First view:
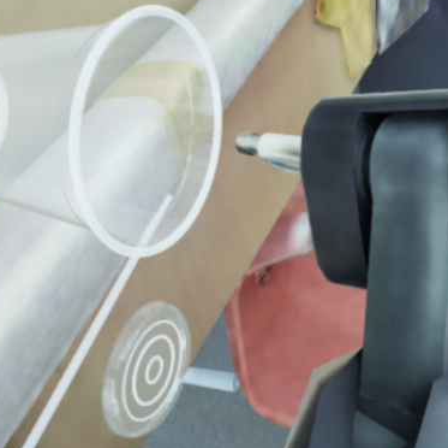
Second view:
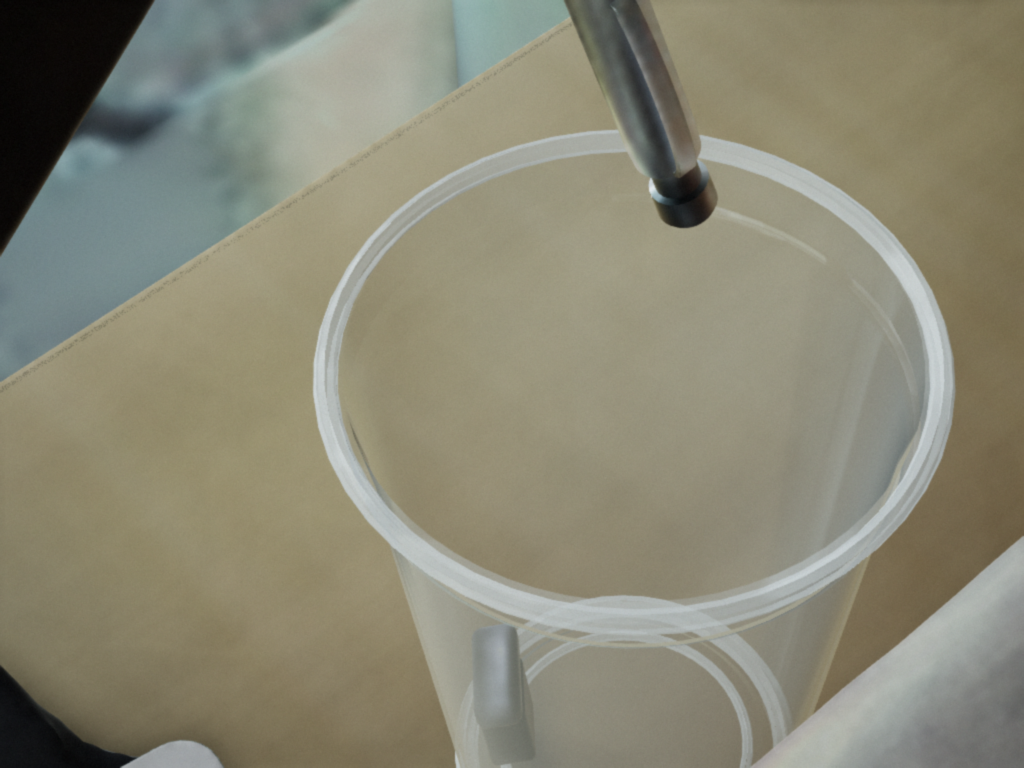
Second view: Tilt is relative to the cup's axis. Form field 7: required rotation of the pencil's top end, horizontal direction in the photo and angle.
Right, 16°
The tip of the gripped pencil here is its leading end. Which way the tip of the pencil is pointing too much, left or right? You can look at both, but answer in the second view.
It points too much to the right.
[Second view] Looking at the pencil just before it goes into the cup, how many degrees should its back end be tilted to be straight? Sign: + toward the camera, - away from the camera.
-4°
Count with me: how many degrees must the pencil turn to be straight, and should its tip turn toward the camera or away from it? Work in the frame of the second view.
4 degrees, toward the camera.
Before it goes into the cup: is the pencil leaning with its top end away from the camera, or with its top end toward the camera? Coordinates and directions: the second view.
toward
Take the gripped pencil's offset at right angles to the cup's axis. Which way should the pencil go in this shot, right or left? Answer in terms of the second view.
It should go left.
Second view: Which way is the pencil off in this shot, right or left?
It's off to the right.
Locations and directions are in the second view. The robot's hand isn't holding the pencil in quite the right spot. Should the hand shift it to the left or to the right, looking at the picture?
It should shift it to the left.
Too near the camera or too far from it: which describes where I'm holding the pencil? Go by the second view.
Too far from it.
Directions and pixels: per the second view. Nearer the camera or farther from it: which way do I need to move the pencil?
Nearer the camera.
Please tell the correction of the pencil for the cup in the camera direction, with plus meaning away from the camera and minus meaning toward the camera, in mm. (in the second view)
-1 mm
